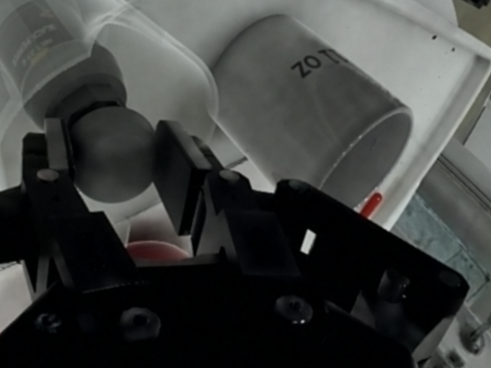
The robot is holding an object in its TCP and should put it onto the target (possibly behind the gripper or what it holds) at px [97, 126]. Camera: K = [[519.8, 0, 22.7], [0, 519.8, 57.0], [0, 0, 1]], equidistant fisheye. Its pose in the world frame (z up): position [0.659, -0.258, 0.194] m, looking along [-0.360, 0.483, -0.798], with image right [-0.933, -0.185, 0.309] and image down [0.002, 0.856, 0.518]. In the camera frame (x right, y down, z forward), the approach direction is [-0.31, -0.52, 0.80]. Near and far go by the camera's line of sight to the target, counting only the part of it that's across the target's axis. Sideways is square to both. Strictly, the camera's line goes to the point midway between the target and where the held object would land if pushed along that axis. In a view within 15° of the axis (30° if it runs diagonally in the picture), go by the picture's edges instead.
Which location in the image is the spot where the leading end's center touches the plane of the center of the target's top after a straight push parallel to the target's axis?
[97, 131]
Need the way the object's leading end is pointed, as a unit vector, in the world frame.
[-0.34, 0.24, -0.91]
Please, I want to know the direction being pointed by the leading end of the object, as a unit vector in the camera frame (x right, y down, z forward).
[0.00, -0.27, 0.96]
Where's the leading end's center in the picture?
[110, 150]
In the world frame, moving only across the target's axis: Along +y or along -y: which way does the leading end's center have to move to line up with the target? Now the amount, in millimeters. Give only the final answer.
-y, 2.2 mm
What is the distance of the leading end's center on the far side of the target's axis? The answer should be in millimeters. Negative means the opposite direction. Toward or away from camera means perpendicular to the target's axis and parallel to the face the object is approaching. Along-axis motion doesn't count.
2.2
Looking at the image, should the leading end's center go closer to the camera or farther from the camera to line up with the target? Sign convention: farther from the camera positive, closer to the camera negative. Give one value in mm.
-2.2
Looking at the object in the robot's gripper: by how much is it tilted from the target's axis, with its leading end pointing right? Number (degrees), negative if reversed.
6
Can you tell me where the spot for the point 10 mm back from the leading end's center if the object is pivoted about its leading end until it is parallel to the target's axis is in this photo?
[124, 171]
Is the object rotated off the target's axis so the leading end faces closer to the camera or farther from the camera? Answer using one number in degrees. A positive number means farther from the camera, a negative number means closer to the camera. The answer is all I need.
24
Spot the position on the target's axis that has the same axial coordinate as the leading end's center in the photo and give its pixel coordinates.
[110, 146]
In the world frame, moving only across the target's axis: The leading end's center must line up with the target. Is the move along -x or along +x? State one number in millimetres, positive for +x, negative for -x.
0.8
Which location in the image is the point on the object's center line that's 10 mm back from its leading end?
[116, 165]
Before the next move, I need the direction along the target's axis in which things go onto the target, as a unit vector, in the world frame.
[0.00, 0.00, -1.00]
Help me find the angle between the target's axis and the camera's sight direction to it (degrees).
48 degrees
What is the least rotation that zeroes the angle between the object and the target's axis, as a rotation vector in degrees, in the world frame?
[-14, -20, 0]
